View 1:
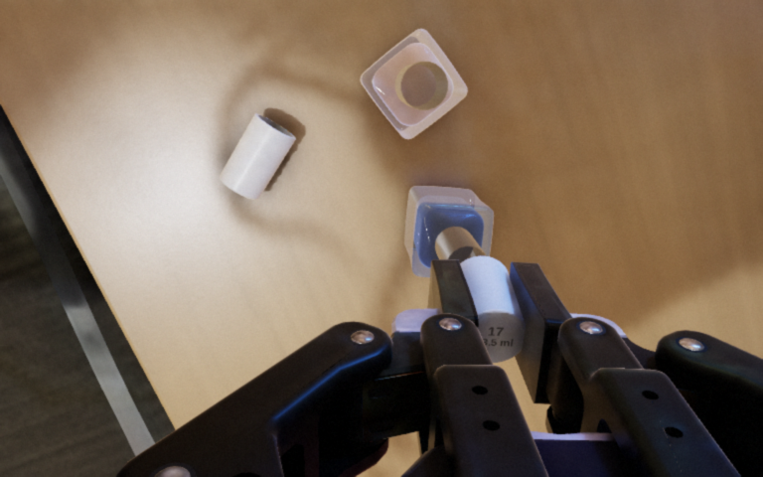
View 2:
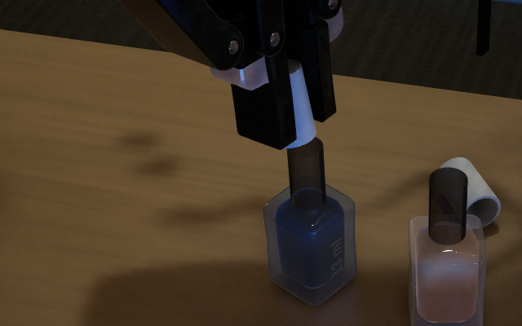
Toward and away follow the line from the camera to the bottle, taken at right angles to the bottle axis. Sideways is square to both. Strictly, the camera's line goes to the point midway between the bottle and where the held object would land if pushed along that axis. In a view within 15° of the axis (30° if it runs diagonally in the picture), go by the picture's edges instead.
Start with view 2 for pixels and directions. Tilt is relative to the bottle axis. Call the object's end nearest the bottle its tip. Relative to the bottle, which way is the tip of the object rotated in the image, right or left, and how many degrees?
Right, 8 degrees
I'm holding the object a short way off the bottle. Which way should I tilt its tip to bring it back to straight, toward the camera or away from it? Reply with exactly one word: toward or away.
away
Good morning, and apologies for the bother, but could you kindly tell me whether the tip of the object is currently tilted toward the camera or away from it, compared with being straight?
Toward
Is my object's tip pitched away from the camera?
No.
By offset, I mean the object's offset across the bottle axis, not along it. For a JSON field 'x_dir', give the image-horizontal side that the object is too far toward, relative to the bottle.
left
